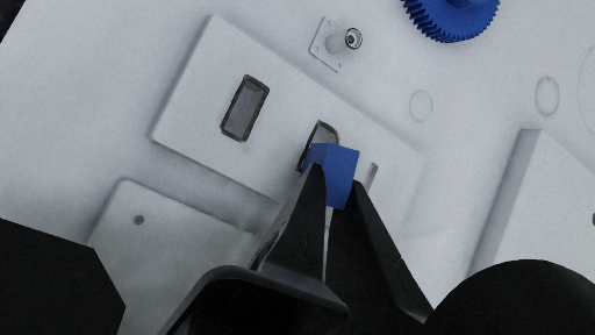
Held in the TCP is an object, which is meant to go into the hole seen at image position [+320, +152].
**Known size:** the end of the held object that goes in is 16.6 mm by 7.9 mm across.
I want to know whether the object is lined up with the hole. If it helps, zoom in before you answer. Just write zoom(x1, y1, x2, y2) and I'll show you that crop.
zoom(230, 90, 380, 240)
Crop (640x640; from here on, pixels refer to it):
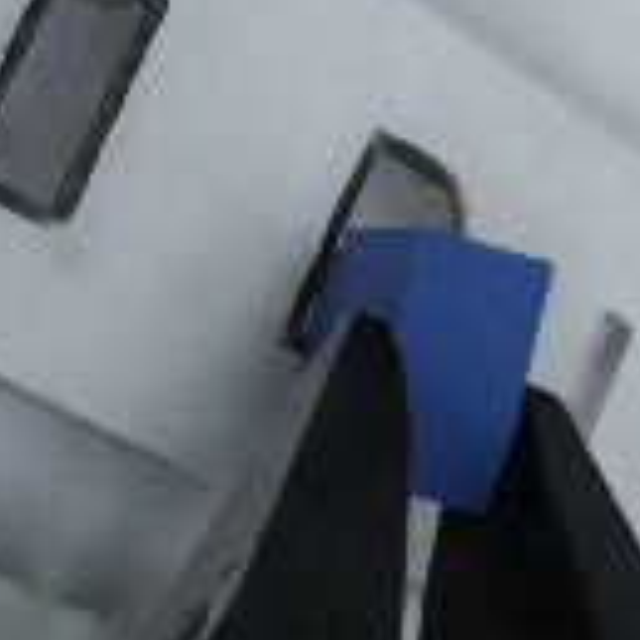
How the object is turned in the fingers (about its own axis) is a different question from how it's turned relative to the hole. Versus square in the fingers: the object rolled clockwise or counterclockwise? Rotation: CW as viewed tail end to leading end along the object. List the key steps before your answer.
Across its leading end, its midline runs from (323,445) to (366,270)
Square in the fingers, that would run from (311,441) to (377,274)
So it's rolled about 9° counterclockwise
So: counterclockwise
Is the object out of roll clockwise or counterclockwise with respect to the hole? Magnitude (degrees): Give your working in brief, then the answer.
Across its leading end, its midline runs from (323,445) to (366,270)
Matched to the hole, that would run from (306,438) to (382,276)
So it's rolled about 12° counterclockwise
So: 12° counterclockwise
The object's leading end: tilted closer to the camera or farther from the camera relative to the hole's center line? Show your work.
Leading end at (344,357)
20 mm back along its center line: (428,368)
If it were straight, that would be at (469,376)
The difference has a component of 38.5 px closer to the camera
At about 10.0 px/mm, that's 38.5 / 10.0 = 3.8 mm
Its tail end leans asin(3.8 / 20) = 11° that way, so its leading end points farther from the camera
So: farther
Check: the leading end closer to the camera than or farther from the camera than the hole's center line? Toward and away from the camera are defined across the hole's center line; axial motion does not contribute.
closer
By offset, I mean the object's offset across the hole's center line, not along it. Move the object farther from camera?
Yes
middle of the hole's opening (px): (385,267)
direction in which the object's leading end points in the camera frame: [-0.32, -0.03, 0.95]
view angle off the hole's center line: 32°
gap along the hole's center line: 3.6 mm
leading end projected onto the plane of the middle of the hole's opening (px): (325,354)
